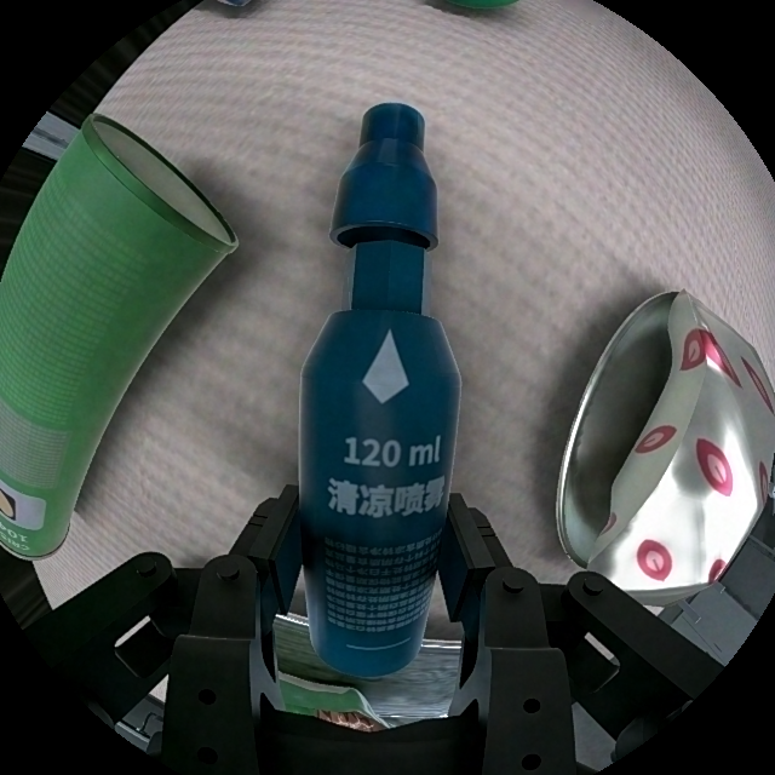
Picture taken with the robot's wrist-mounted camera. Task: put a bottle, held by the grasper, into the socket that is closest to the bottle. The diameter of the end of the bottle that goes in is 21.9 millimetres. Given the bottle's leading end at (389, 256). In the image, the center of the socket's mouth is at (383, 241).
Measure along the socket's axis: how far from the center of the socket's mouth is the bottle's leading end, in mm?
3.4 mm
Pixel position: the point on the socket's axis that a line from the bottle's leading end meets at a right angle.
(382, 253)
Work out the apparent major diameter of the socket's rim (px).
93 px
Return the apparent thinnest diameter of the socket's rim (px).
27 px
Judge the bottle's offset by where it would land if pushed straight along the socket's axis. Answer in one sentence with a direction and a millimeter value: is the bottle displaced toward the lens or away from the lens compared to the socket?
It is displaced 2.5 mm away from the lens.
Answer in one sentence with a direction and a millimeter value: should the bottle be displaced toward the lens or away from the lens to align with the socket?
It should be displaced 2.5 mm toward the lens.
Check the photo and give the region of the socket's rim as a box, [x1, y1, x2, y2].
[337, 225, 430, 253]
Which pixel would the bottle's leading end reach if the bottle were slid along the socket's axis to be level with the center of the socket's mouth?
(390, 244)
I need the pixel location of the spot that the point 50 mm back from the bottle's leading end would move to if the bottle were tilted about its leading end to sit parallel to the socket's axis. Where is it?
(377, 434)
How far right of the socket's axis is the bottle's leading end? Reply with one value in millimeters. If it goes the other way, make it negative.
+1.8
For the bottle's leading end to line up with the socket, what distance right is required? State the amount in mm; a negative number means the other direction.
-1.8
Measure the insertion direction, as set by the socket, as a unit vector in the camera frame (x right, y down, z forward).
[0.07, -0.98, -0.18]
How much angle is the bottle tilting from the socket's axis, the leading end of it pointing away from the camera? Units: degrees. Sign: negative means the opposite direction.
+5.8
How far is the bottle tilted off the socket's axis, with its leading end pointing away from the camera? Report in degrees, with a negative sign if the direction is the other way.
+5.8
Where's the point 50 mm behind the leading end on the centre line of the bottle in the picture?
(377, 439)
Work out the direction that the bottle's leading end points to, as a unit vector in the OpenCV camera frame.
[0.07, -0.99, -0.08]
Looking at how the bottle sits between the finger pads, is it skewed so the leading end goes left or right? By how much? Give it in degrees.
Right, 0.2°
